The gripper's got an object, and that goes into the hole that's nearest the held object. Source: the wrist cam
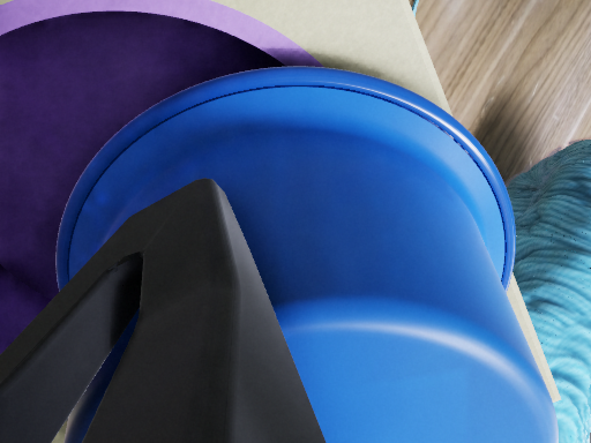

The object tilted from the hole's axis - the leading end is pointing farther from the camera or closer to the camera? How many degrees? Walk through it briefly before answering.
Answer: If it were straight, the object would be seen about 38° from end-on
It's seen about 39° from end-on
Its back end leans 39 - 38 = 1° farther from the camera, so its leading end points closer to the camera
=> Closer, 1 degree

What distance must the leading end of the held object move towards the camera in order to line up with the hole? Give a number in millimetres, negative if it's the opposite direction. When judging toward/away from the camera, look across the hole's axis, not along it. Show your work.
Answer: Leading end at (290,276), hole at (142,242)
Gap along the axis ≈ 3.3 mm
Pushed straight in, it lands at (288,265)
Its miss has a component of 20.2 px farther from the camera
Scale that way ≈ 4.39 px/mm
Offset = 20.2 / 4.39 = 4.6 mm
=> 4.6

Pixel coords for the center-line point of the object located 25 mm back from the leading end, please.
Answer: (301,377)

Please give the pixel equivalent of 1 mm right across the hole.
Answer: 5.7

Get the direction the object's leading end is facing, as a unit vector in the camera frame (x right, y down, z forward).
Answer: [-0.08, -0.56, 0.82]

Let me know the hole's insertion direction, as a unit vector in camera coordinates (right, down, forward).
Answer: [-0.08, -0.56, 0.83]

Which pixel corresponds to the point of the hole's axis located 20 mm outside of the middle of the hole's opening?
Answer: (128,316)

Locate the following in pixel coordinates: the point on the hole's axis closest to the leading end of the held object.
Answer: (140,253)

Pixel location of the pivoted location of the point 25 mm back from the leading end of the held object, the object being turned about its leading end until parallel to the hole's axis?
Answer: (301,376)

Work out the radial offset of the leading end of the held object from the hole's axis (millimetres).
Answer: 27.2 mm
